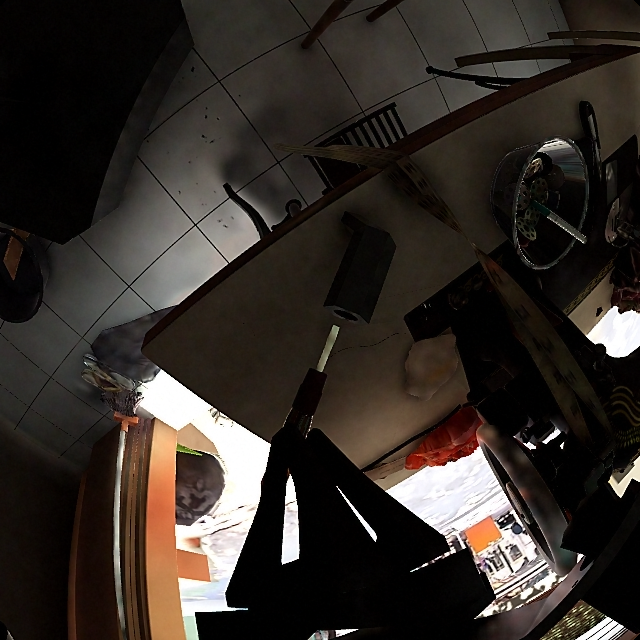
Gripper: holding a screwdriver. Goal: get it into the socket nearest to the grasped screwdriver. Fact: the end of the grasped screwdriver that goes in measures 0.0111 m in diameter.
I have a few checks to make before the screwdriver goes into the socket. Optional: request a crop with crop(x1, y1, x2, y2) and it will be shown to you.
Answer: crop(260, 270, 390, 400)
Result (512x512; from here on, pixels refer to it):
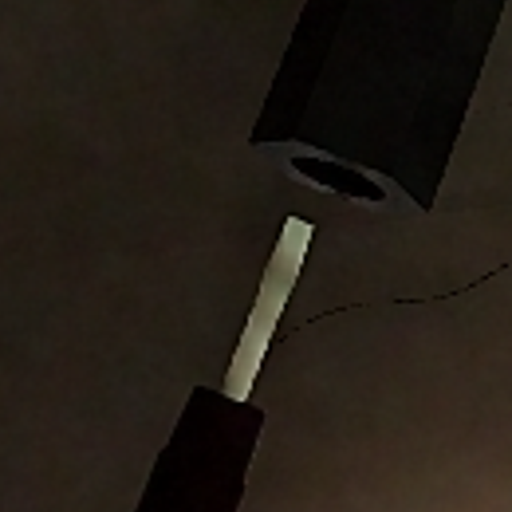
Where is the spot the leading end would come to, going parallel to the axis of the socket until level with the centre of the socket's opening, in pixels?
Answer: (322, 168)
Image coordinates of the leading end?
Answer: (301, 221)
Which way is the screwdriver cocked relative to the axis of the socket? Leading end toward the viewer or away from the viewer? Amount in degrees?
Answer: Toward, 4.1°
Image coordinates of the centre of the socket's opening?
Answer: (337, 178)
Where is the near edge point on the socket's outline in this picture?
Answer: (342, 166)
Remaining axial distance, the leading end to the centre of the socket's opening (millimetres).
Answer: 6.8 mm
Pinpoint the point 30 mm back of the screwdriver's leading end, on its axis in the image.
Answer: (206, 461)
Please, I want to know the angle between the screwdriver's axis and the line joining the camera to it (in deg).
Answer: 83.2°
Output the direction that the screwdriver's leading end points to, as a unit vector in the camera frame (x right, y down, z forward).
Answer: [0.37, -0.92, 0.12]
